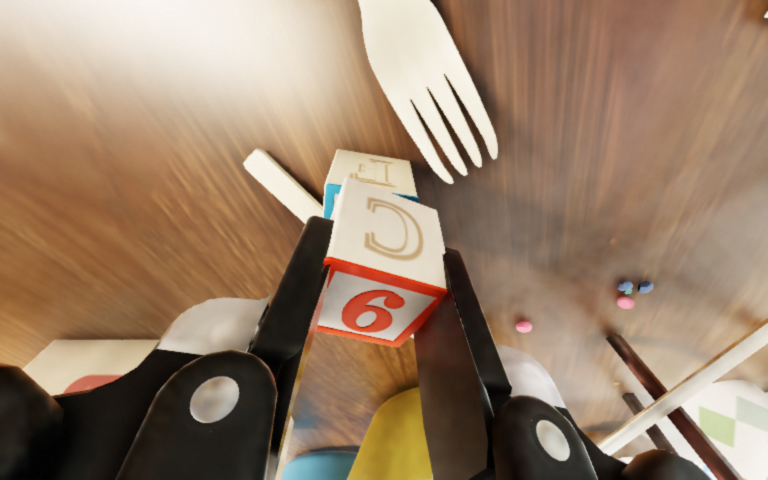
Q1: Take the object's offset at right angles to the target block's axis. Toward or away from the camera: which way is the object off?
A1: Toward the camera

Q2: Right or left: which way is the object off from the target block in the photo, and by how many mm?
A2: Right, 2.9 mm

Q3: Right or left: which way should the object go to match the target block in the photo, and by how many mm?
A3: Left, 2.9 mm

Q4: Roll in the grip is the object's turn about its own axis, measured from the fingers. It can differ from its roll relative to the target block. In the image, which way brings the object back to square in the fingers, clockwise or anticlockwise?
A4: anticlockwise

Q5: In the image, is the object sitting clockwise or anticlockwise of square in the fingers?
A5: clockwise

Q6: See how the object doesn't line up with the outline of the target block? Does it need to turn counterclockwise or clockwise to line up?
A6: counterclockwise

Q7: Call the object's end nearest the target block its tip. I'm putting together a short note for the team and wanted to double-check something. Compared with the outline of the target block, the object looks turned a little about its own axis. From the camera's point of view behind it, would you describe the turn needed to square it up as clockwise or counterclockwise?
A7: Counterclockwise

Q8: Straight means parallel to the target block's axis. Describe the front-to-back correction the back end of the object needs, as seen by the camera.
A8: Leaning toward the camera

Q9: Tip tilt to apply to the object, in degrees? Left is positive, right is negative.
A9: +2°

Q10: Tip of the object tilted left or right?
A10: Right
